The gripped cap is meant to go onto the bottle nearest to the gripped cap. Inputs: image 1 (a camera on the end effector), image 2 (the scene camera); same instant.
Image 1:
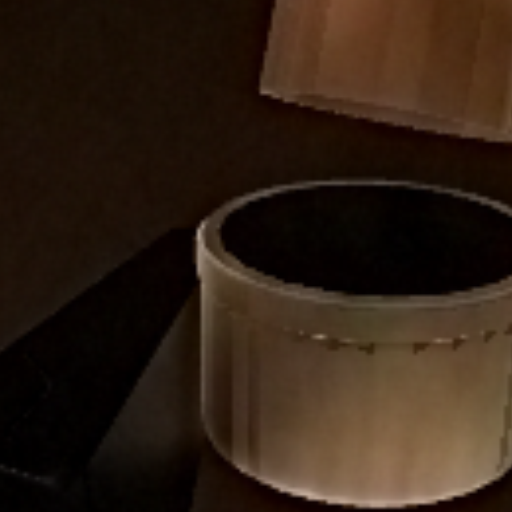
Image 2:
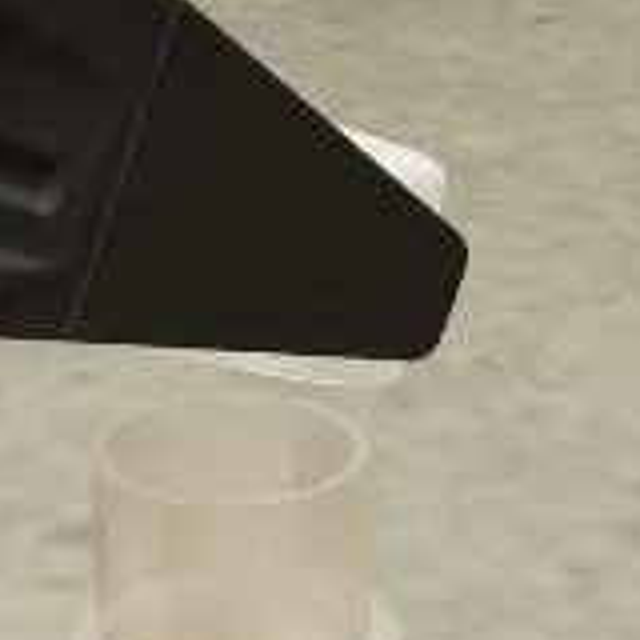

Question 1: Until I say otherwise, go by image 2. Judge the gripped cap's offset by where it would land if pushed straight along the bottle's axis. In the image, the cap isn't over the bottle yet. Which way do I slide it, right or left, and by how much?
Right, 1 mm
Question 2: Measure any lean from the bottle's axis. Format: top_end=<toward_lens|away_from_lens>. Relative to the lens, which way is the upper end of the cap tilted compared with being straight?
top_end=away_from_lens
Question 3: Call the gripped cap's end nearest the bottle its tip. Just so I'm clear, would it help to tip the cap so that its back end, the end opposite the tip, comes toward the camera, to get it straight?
Yes
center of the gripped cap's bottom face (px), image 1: (377, 232)
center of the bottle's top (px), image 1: (394, 117)
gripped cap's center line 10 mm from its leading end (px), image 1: (372, 333)
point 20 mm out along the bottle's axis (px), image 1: (351, 334)
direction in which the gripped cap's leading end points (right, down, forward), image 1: [0.00, -0.94, -0.35]
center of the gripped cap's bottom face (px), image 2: (218, 336)
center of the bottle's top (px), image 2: (230, 446)
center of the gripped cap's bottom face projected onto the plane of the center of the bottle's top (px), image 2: (221, 445)
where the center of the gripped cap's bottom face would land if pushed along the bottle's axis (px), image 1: (399, 117)
